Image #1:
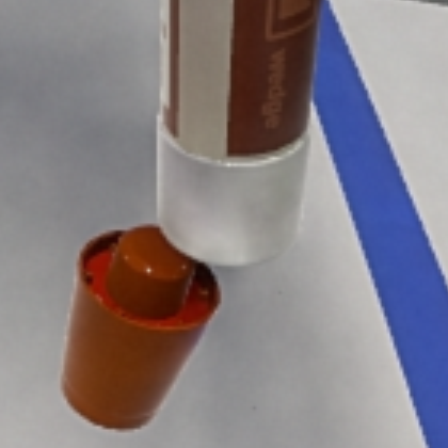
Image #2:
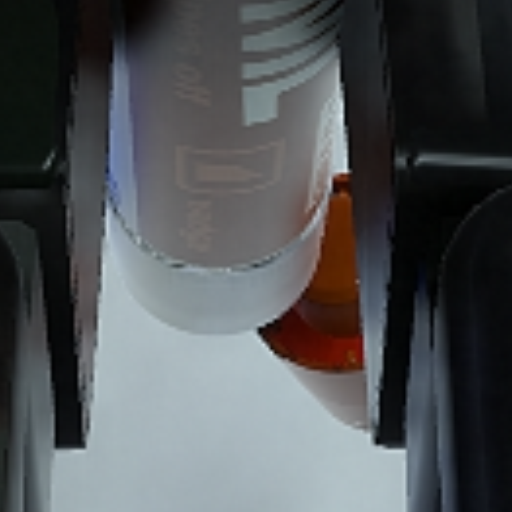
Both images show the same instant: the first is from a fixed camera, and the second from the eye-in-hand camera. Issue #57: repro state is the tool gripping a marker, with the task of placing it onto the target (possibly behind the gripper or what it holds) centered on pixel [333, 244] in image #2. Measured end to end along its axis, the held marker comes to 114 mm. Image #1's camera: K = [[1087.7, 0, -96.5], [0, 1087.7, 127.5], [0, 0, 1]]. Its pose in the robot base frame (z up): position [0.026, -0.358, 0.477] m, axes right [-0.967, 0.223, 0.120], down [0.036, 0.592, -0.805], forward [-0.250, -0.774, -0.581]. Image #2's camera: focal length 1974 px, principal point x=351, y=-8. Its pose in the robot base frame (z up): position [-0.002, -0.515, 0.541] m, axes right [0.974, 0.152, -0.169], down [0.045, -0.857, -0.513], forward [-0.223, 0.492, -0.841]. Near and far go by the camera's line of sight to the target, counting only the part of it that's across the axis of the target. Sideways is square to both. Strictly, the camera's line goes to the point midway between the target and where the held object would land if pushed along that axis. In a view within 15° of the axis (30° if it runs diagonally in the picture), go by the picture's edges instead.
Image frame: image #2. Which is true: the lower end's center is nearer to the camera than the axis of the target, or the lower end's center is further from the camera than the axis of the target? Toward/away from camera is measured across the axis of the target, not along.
further
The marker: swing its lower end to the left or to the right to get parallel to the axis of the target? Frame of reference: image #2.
right
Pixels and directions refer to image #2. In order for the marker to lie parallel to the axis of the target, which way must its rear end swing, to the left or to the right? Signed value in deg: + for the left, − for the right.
+10
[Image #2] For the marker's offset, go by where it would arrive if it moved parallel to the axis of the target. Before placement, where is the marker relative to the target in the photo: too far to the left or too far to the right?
It's too far to the left.
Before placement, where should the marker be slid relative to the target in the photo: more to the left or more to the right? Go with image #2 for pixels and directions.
It should be slid more to the right.
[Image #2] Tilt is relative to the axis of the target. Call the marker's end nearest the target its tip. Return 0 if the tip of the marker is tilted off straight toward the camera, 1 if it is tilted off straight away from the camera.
1
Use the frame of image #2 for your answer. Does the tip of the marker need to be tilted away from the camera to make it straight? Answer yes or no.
no
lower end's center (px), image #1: x=228, y=219
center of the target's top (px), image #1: x=159, y=246
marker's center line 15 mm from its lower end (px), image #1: x=233, y=128
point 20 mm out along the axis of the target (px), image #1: x=203, y=120
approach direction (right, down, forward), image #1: [-0.12, 0.80, 0.58]
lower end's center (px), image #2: x=216, y=235
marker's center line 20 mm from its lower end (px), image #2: x=219, y=147
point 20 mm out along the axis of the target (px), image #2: x=287, y=138
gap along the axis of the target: 3 mm
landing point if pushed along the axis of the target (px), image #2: x=223, y=248
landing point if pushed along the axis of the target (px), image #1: x=222, y=235
